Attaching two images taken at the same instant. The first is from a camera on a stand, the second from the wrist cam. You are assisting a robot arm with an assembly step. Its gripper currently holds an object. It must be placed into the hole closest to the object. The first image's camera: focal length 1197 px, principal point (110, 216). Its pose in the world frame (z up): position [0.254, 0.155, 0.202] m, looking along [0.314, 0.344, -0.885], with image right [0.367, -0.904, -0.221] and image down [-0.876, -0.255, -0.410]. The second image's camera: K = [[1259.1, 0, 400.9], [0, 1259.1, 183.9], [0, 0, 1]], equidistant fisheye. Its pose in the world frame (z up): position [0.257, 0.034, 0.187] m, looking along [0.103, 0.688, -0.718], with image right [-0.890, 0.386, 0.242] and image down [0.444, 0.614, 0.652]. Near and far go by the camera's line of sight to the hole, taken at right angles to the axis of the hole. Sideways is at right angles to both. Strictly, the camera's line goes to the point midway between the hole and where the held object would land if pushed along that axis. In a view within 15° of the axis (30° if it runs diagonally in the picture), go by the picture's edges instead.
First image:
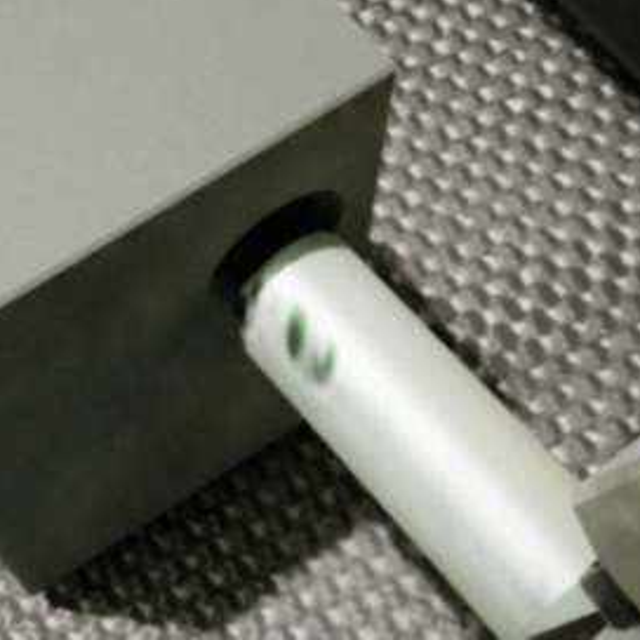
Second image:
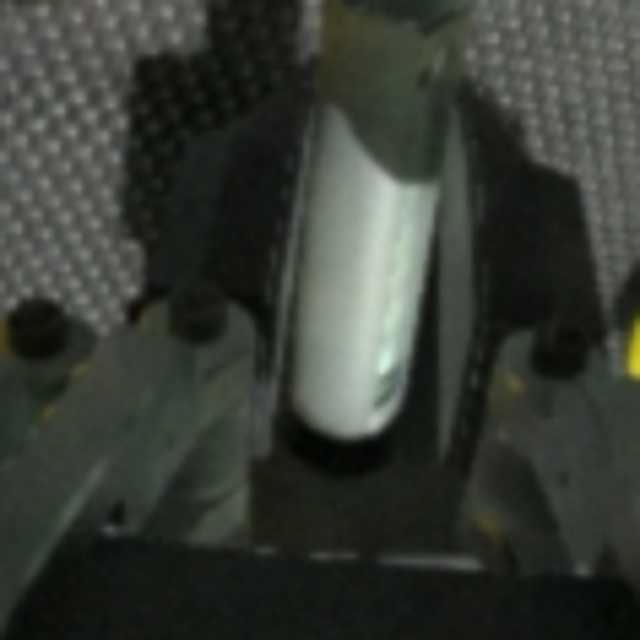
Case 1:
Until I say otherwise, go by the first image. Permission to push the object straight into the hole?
Not yet. Swing the object's back end 4.5 degrees left and 2.6 degrees closer to the camera, pivoting on its leading end. Shift the object 2.2 mm right and 4.5 mm closer to the camera. Then guide it straight in.
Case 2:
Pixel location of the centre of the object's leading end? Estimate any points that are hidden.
(279, 280)
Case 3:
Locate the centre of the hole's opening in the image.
(277, 248)
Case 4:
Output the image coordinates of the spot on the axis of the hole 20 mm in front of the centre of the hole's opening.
(385, 382)
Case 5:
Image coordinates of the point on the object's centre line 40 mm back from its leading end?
(529, 548)
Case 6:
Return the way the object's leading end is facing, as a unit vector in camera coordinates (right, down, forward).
[-0.59, -0.68, 0.43]
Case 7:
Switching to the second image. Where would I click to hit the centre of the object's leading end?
(345, 396)
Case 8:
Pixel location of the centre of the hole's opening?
(341, 427)
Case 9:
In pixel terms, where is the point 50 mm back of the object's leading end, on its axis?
(379, 137)
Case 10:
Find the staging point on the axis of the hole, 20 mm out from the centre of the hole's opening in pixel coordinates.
(365, 339)
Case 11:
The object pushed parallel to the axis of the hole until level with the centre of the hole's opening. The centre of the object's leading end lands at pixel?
(343, 403)
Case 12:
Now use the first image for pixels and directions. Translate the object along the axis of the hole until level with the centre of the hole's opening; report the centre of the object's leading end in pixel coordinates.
(271, 270)
